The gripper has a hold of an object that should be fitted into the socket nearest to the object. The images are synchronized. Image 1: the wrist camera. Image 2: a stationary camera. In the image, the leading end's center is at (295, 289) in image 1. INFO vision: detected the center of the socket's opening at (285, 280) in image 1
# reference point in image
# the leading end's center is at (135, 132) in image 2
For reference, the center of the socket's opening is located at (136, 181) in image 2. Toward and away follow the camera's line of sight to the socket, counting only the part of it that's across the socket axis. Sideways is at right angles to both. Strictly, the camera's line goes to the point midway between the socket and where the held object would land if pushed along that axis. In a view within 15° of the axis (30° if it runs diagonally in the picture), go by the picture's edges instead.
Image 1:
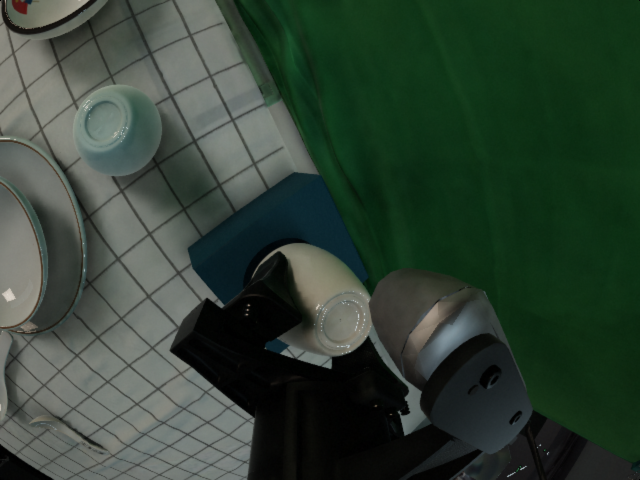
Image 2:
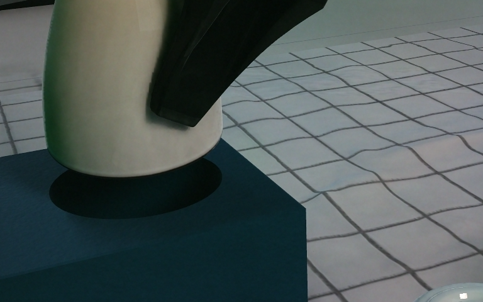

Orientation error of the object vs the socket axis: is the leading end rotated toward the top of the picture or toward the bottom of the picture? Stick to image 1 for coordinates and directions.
Down
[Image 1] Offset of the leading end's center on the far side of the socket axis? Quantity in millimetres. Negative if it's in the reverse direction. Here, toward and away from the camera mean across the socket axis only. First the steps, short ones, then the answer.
Image 1: leading end at (295, 289), socket at (285, 280)
Image 2: leading end at (135, 132), socket at (136, 181)
Let g be the gap along the axis, d the offset away from image 1's camera, and s the offset downward in image 1
s ≈ 0.4 mm
In image 1 it looks 10.7 mm out along the axis: 0.56 g + 0.83 d = 10.7
In image 2 it looks 21.0 mm out along the axis: 0.92 g + 0.36 d + 0.16 s = 21.0
Solving: g = 24.1 mm, d = -3.3 mm
So: -3.3
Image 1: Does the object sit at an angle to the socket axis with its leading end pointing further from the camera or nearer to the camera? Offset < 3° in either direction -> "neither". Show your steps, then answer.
If it were straight, the object would be seen about 37° from end-on
It's seen about 26° from end-on
Its tail end leans 37 - 26 = 11° nearer to the camera, so its leading end points further from the camera
So: Further
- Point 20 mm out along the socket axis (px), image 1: (295, 289)
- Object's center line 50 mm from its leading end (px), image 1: (324, 309)
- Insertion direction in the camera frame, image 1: [-0.51, -0.26, 0.82]
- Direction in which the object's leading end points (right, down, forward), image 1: [-0.44, -0.09, 0.89]
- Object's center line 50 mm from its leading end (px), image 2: (126, 26)
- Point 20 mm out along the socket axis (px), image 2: (132, 139)
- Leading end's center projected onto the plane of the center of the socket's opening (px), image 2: (140, 183)
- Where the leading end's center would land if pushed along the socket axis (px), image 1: (283, 278)
